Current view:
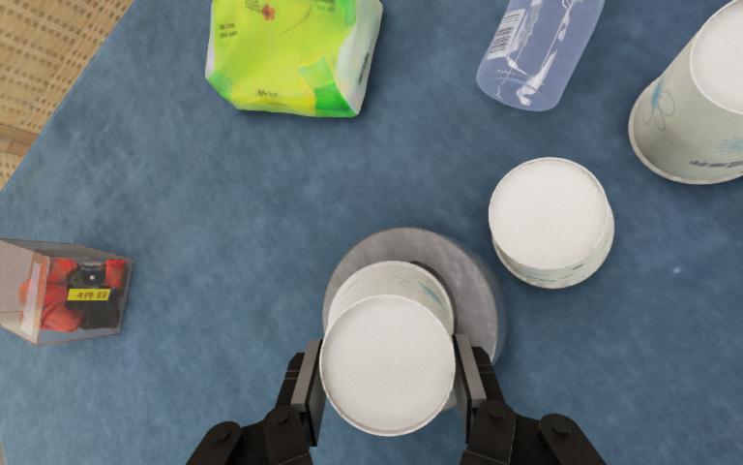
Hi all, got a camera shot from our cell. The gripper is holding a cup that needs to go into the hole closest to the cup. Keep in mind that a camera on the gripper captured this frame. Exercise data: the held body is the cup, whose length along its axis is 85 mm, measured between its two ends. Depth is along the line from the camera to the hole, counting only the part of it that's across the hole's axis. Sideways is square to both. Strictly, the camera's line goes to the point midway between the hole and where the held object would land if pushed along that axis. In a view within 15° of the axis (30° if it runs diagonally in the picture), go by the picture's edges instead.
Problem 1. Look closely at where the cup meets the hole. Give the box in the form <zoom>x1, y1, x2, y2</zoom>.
<zoom>180, 115, 530, 465</zoom>
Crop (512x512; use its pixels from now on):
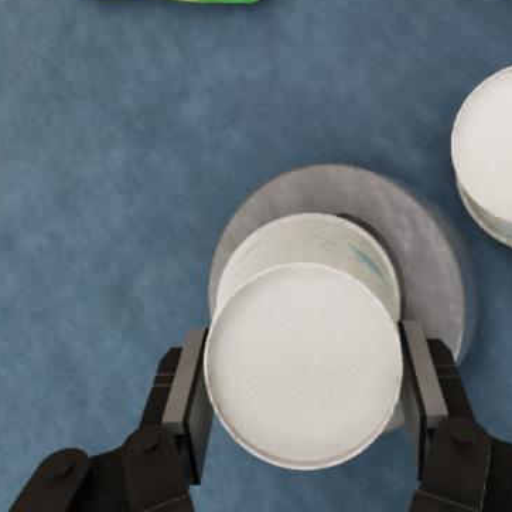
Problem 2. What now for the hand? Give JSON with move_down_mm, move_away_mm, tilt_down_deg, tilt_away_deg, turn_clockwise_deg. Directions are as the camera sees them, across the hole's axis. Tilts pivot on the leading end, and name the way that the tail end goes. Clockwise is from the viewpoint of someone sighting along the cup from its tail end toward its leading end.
{"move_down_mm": -1.5, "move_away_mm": 0.8, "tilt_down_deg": -9, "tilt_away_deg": 20, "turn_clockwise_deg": 0}
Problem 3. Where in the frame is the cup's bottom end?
(310, 307)
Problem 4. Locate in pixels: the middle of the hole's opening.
(323, 299)
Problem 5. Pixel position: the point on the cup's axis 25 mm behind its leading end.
(309, 319)
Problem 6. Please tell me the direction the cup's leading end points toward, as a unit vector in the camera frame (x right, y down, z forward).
[0.06, 0.05, 1.00]
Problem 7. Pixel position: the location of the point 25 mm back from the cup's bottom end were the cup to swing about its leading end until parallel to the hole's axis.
(284, 315)
